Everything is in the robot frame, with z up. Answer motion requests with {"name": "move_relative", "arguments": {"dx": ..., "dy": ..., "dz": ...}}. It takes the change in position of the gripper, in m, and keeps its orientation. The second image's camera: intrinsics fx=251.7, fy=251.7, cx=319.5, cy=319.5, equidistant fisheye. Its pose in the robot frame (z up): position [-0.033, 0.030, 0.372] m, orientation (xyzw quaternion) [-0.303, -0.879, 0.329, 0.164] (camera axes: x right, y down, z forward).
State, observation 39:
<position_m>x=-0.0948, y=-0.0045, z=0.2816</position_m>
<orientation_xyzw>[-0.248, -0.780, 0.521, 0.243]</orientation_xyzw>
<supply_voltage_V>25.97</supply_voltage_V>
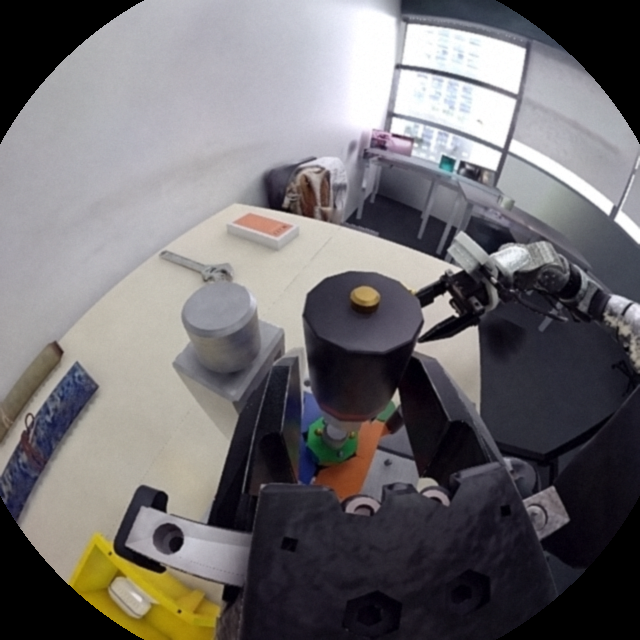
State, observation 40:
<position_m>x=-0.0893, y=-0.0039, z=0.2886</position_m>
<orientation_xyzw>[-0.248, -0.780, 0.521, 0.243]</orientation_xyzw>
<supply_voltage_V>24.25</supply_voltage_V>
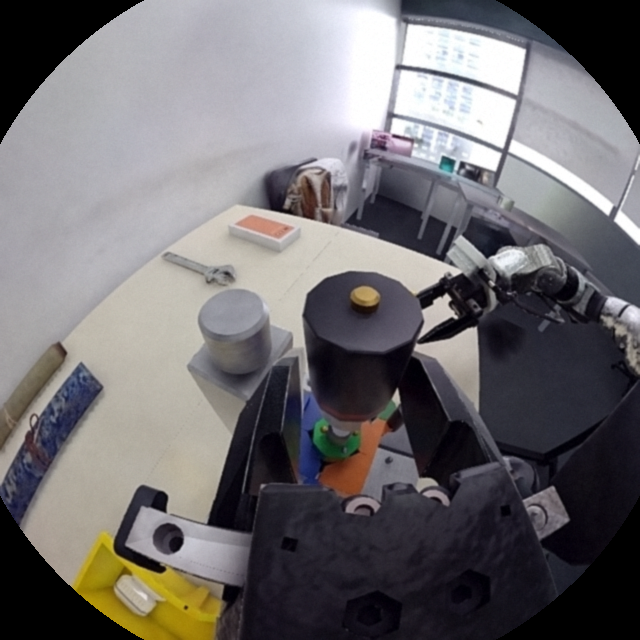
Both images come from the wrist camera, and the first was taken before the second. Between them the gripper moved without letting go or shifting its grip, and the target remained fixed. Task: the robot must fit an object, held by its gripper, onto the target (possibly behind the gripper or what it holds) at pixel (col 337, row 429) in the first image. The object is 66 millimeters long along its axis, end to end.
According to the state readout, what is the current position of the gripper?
x=-0.0893, y=-0.0039, z=0.2886
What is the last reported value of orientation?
[-0.248, -0.780, 0.521, 0.243]
